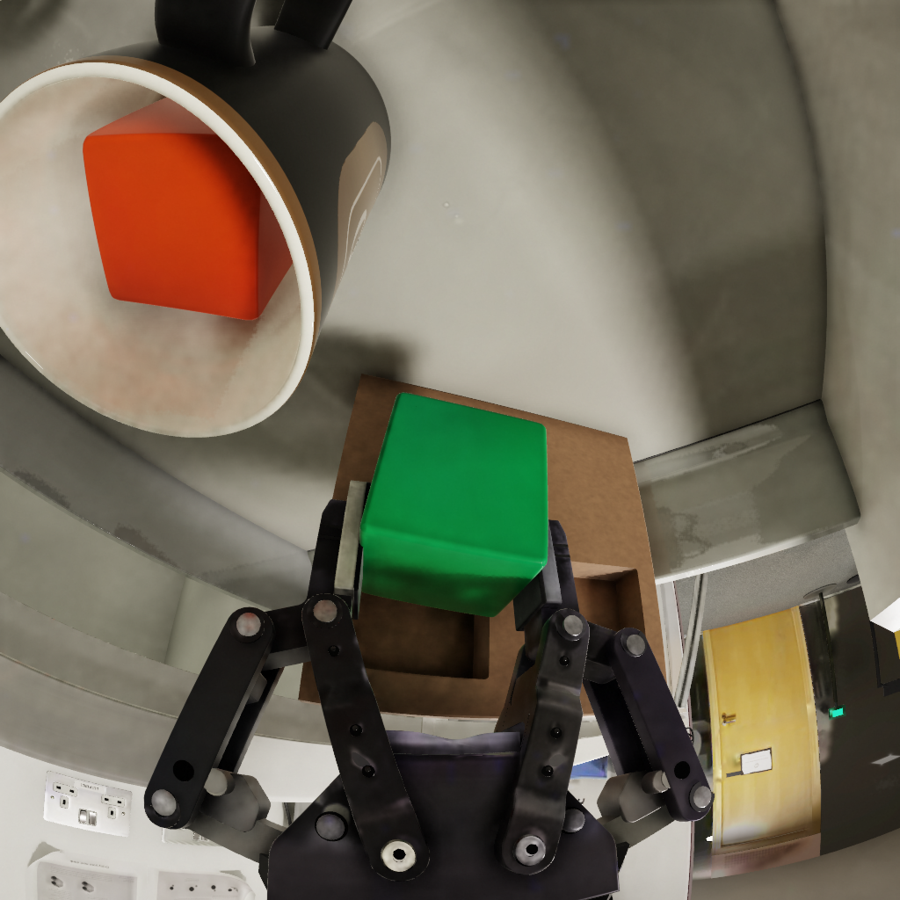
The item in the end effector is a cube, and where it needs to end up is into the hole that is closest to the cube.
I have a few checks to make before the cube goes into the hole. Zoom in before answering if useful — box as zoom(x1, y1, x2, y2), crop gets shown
zoom(250, 390, 620, 760)
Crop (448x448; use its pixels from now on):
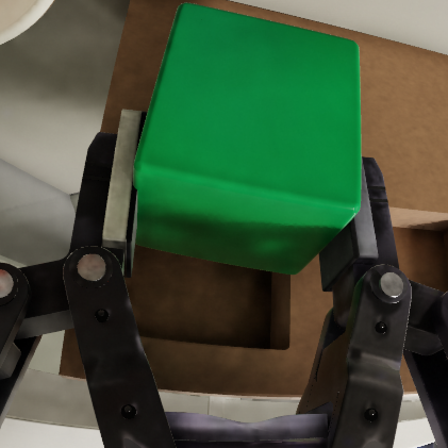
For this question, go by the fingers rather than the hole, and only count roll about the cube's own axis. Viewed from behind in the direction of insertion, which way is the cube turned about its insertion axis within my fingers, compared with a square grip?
Clockwise
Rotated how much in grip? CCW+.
-6.8°
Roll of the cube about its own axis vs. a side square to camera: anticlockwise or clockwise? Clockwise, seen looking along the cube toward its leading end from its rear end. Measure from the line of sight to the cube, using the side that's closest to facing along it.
Anticlockwise
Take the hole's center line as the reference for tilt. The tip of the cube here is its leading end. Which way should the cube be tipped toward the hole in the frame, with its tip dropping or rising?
rising
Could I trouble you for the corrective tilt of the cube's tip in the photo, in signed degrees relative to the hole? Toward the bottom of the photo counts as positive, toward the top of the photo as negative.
-2.4°
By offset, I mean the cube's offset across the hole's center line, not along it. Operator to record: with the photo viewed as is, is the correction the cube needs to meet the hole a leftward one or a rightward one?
Leftward
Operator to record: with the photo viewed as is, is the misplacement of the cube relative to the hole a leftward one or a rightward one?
Rightward
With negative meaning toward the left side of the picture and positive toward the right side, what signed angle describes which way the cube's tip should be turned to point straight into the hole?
-5.6°
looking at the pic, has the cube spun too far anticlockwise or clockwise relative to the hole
clockwise
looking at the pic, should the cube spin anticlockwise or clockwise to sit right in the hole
anticlockwise
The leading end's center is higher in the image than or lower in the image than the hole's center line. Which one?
Higher
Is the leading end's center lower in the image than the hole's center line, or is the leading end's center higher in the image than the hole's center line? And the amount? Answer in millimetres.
Higher, 22.2 mm
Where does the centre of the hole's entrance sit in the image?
(210, 259)
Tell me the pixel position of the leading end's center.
(227, 187)
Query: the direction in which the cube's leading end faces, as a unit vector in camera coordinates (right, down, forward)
[-0.18, 0.60, 0.78]
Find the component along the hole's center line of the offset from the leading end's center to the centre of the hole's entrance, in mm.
4.2 mm
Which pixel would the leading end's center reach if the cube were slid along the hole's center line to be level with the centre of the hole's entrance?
(223, 192)
